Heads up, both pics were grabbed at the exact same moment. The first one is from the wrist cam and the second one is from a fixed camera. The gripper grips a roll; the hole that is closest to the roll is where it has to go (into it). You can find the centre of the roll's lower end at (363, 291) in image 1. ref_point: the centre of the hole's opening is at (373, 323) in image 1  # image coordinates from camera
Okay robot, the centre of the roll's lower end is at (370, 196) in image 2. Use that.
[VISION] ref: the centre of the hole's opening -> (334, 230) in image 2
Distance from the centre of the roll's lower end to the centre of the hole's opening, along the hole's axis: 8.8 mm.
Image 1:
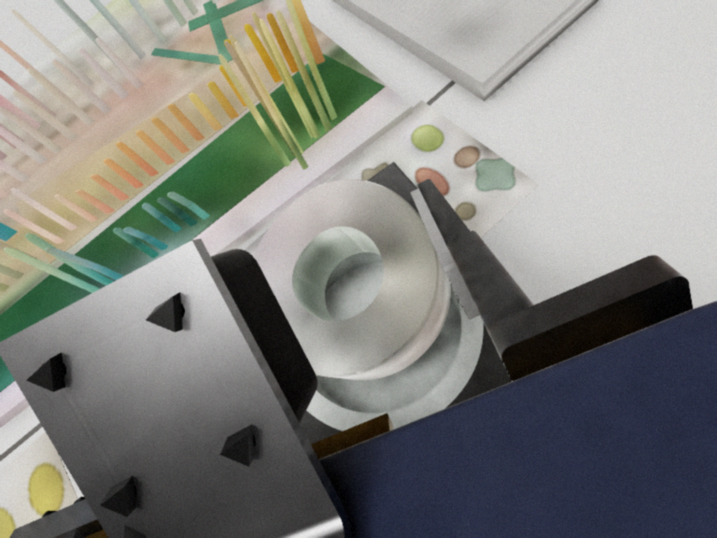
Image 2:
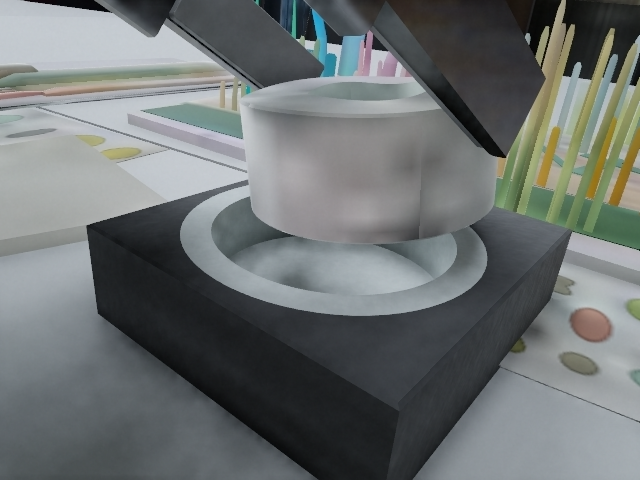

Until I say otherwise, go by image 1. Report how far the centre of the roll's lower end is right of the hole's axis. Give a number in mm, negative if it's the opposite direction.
-1.9
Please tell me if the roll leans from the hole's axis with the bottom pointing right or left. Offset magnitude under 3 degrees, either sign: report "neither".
Right
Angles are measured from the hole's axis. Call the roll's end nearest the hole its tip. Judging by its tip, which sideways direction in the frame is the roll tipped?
Right
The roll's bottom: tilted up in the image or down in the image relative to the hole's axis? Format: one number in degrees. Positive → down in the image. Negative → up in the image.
-6
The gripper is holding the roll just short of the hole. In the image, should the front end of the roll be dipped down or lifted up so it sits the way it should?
down
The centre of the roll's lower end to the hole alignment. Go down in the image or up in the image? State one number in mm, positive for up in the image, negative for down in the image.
-10.4
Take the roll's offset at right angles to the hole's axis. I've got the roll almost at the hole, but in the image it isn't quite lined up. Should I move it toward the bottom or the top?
bottom
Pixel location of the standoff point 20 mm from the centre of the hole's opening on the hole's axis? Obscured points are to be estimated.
(361, 308)
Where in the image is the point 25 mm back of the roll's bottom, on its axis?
(341, 276)
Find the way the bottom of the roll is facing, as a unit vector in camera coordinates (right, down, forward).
[0.31, 0.25, 0.92]
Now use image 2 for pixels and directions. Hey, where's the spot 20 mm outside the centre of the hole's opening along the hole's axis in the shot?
(341, 160)
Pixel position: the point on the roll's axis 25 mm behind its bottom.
(369, 104)
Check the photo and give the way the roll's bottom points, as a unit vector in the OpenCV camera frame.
[0.05, 0.91, 0.40]
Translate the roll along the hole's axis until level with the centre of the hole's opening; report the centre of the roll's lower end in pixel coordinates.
(366, 225)
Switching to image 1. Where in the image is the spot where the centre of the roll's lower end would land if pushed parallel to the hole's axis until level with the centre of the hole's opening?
(368, 299)
